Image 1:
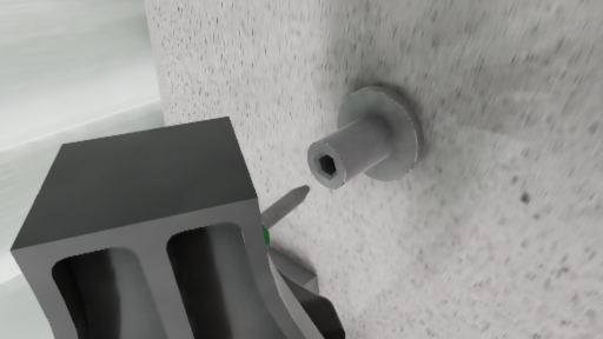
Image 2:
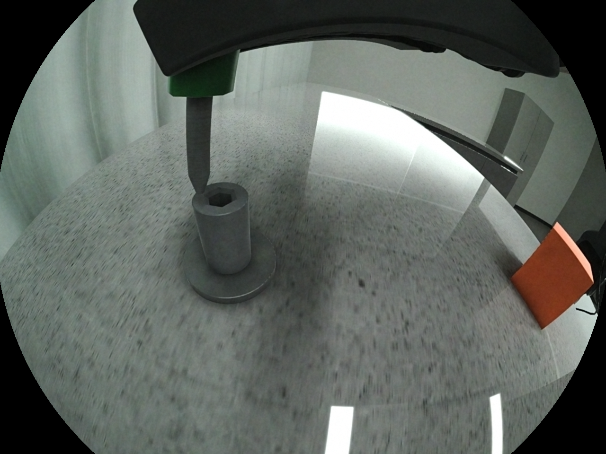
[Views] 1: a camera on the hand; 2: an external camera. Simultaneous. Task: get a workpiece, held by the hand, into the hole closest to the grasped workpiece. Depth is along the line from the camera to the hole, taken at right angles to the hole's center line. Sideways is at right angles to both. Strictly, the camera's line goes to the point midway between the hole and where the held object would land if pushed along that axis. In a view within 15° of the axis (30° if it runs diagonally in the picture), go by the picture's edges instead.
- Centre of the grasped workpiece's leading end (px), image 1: [307, 187]
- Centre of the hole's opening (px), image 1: [325, 165]
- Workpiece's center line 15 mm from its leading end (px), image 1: [284, 205]
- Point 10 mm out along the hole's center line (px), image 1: [308, 175]
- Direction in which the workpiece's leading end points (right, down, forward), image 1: [0.63, -0.46, 0.62]
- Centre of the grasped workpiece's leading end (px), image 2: [200, 192]
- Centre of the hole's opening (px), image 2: [220, 196]
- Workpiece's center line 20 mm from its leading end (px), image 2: [198, 133]
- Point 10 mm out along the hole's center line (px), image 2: [217, 172]
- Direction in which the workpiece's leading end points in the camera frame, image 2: [-0.23, 0.70, 0.67]
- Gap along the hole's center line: 8 mm
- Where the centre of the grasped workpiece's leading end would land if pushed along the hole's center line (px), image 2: [203, 210]
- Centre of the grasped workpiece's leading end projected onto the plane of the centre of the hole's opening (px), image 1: [319, 180]
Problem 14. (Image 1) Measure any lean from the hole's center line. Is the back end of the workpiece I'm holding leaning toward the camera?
Yes.
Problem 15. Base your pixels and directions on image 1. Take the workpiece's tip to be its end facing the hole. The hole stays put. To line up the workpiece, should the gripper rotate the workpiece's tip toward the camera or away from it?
Rotate the tip 3° toward the camera.
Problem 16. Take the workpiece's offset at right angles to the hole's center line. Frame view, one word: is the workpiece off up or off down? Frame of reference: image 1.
down
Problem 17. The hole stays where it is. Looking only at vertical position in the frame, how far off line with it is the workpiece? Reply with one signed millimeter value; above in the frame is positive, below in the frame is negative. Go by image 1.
-4 mm
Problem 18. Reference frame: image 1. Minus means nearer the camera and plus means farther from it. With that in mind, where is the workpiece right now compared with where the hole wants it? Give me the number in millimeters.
+9 mm
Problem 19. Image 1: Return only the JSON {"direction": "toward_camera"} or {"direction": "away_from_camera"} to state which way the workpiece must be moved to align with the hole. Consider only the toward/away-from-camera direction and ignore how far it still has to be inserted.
{"direction": "toward_camera"}
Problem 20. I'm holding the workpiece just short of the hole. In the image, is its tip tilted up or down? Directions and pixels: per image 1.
Up
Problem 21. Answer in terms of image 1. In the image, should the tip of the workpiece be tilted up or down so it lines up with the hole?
down
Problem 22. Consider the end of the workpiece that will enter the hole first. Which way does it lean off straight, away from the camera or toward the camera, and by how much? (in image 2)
Away from the camera, 4°
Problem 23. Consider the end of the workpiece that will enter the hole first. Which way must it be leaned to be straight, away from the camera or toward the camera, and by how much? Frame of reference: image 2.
Toward the camera, 4°
